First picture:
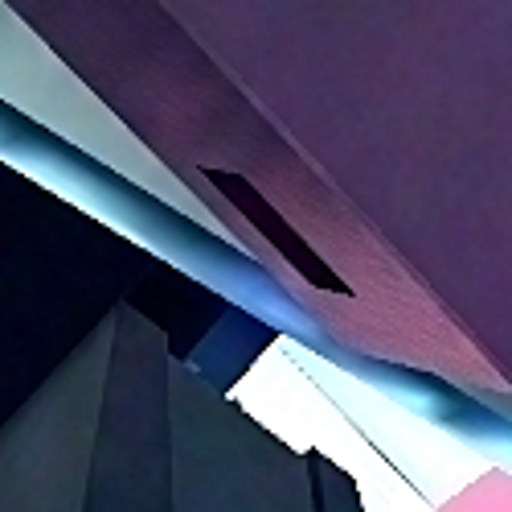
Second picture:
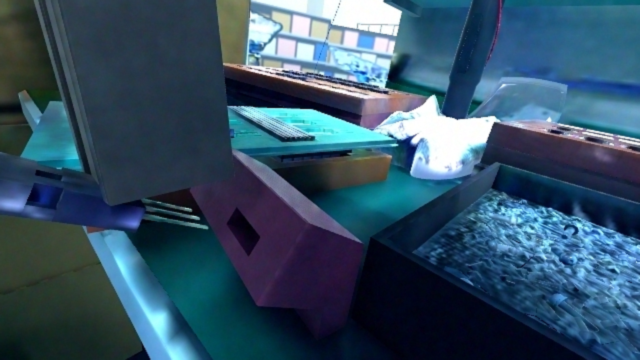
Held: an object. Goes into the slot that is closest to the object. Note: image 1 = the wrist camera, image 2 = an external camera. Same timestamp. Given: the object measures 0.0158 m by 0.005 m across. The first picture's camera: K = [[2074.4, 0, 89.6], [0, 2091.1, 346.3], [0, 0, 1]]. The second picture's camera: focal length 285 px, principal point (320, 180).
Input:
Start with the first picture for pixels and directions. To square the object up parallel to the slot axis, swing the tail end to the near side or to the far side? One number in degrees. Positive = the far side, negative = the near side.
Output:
-4
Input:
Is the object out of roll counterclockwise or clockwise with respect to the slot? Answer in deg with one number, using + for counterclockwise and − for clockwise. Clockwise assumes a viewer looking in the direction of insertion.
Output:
7
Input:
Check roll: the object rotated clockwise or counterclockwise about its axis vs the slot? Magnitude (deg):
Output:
7 deg counterclockwise
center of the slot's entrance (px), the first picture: (278, 232)
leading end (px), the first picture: (193, 363)
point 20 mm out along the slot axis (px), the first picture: (145, 433)
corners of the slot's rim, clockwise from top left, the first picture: (195, 166), (241, 174), (358, 297), (312, 286)
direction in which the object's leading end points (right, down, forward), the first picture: [0.57, -0.81, 0.13]
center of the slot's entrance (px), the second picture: (242, 230)
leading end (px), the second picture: (198, 218)
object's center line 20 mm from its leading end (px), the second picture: (101, 199)
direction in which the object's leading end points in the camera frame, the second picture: [0.64, 0.28, 0.71]
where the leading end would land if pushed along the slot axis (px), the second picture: (242, 230)
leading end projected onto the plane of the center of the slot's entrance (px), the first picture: (279, 234)
